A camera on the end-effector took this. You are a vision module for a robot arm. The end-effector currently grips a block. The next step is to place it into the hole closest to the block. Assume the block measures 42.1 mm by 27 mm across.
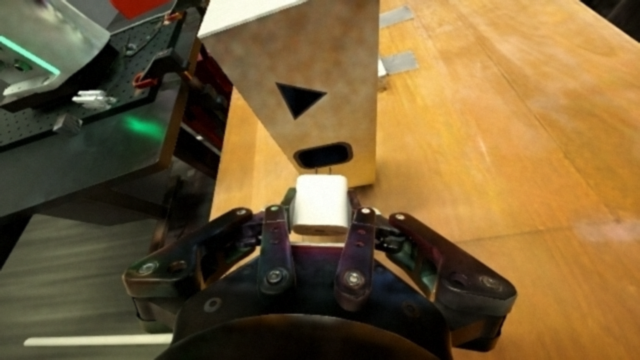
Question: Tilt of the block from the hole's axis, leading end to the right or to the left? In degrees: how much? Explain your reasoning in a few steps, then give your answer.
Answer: Leading end at (323, 168)
50 mm back along its center line: (320, 221)
If it were straight, that would be at (328, 223)
The difference has a component of 7.3 px to the left
At about 1.29 px/mm, that's 7.3 / 1.29 = 5.7 mm
Its tail end leans asin(5.7 / 50) = 7° that way, so its leading end points to the right
Final answer: Right, 7°

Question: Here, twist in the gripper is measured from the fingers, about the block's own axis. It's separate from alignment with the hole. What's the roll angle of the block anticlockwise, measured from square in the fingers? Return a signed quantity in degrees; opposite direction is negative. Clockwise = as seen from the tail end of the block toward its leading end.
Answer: 3

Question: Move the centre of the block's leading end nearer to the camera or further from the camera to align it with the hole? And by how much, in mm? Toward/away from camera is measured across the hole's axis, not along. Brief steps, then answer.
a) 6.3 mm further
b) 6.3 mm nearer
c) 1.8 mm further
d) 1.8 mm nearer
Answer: Leading end at (323, 168), hole at (323, 157)
Gap along the axis ≈ 15.8 mm
Pushed straight in, it lands at (321, 153)
Its miss has a component of 3.7 px nearer to the camera
Scale that way ≈ 0.59 px/mm
Offset = 3.7 / 0.59 = 6.3 mm
Final answer: a

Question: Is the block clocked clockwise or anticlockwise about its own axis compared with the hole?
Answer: Clockwise

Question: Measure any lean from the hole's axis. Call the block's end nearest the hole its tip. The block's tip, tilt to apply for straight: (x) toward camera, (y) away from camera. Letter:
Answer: x

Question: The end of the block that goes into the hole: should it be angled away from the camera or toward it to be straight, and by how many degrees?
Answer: Toward the camera, 6°

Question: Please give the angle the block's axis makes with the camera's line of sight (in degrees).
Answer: 54°

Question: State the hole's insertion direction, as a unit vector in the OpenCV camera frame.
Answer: [-0.07, -0.89, 0.45]

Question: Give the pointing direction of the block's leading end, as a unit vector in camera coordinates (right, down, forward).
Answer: [0.05, -0.85, 0.53]
